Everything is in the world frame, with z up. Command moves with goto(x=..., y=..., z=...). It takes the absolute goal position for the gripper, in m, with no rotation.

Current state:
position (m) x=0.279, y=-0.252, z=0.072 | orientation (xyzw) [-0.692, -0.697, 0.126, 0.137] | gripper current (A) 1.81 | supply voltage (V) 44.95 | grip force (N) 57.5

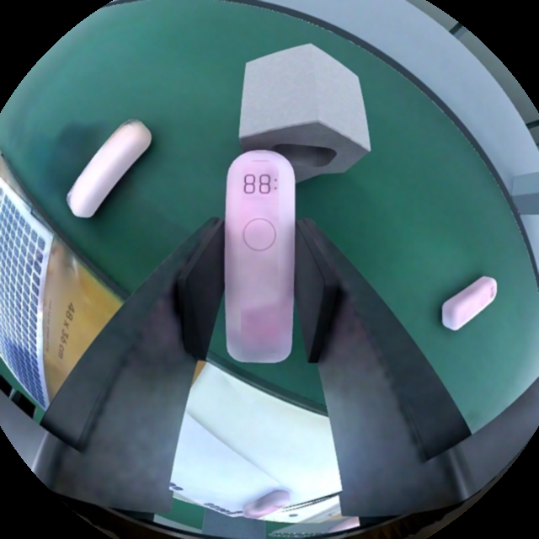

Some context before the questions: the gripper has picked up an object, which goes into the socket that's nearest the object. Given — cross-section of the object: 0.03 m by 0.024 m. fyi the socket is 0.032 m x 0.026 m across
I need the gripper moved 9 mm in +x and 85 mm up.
goto(x=0.288, y=-0.252, z=0.157)
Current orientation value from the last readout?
[-0.692, -0.697, 0.126, 0.137]
